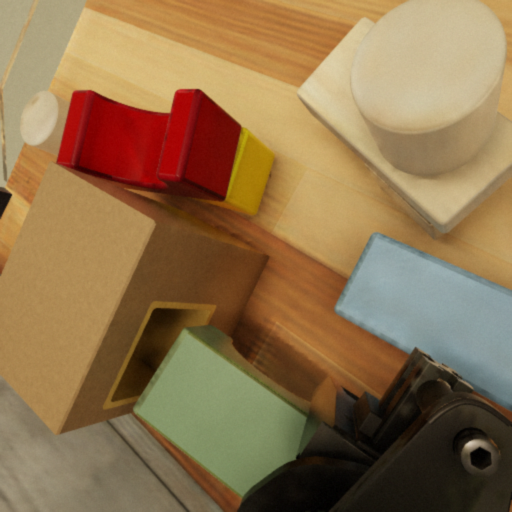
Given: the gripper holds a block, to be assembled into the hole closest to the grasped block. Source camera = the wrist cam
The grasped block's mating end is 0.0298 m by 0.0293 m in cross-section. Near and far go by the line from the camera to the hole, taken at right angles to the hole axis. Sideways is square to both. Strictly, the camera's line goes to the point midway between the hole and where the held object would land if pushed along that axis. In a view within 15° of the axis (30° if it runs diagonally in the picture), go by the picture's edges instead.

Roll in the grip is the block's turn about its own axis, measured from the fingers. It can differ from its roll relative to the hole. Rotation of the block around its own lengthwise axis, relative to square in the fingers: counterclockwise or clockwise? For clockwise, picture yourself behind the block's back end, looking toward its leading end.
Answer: Clockwise
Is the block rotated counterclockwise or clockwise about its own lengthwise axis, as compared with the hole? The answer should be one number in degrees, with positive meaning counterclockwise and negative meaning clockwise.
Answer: -7
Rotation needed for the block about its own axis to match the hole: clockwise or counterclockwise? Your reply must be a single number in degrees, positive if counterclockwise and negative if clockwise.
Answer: 7
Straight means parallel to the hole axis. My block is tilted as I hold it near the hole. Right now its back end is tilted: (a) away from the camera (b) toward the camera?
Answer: a
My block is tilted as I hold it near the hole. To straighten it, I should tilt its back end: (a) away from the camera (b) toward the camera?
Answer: b
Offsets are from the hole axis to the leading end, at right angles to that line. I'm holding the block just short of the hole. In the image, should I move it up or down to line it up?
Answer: up
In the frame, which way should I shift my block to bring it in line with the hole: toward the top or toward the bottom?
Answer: top
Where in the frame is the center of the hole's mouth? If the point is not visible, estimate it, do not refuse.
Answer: (165, 351)
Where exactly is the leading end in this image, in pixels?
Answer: (174, 362)
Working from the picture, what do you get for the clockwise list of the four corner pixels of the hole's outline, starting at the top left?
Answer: (154, 307), (211, 309), (174, 386), (109, 402)
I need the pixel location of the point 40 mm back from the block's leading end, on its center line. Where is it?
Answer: (274, 436)
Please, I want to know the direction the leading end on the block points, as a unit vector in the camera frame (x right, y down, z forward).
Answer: [-0.82, -0.52, 0.23]
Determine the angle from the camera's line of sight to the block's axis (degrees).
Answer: 76°
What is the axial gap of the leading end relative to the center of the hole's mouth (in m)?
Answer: 0.0050 m
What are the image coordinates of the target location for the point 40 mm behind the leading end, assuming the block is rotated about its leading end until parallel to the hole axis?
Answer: (270, 437)
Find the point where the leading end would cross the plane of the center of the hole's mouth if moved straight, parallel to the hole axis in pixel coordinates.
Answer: (163, 354)
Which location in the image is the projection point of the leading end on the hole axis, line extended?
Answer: (175, 359)
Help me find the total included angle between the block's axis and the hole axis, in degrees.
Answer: 14°
